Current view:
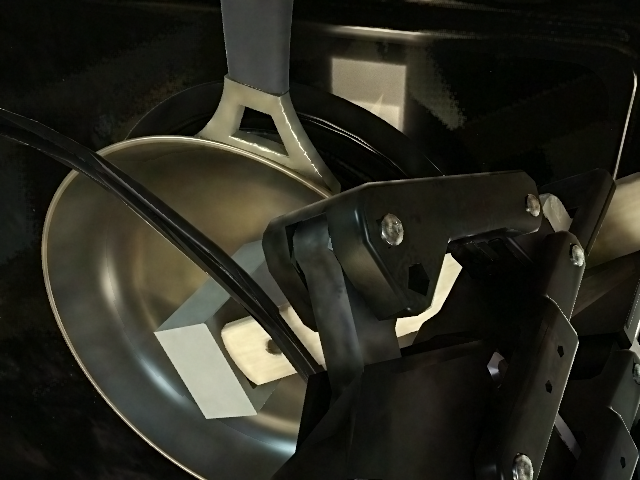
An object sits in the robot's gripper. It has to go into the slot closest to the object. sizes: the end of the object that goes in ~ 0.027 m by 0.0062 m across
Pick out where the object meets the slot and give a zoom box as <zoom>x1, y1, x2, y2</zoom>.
<zoom>160, 290, 290, 420</zoom>
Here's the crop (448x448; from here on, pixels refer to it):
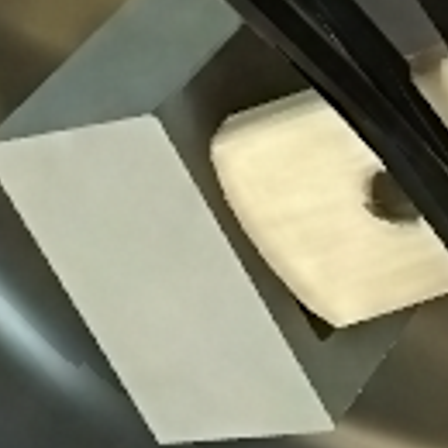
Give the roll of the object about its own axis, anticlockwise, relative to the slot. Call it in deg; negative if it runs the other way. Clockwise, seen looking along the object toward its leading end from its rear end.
-1
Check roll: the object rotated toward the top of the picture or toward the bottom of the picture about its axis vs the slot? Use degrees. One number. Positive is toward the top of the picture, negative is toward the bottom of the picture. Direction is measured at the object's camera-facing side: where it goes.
1
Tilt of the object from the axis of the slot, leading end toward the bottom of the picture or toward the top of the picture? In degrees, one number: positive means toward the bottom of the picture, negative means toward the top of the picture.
9
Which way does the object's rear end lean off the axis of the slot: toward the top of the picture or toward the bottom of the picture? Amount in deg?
Up, 9°
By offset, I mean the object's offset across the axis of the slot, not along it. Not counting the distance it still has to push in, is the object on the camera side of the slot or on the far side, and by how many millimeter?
On the camera side, 4.6 mm.
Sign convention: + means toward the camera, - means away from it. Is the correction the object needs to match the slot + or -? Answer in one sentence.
The correction is -.
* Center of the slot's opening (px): (282, 225)
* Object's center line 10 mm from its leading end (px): (326, 206)
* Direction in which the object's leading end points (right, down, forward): [-0.80, 0.35, 0.48]
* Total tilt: 9°
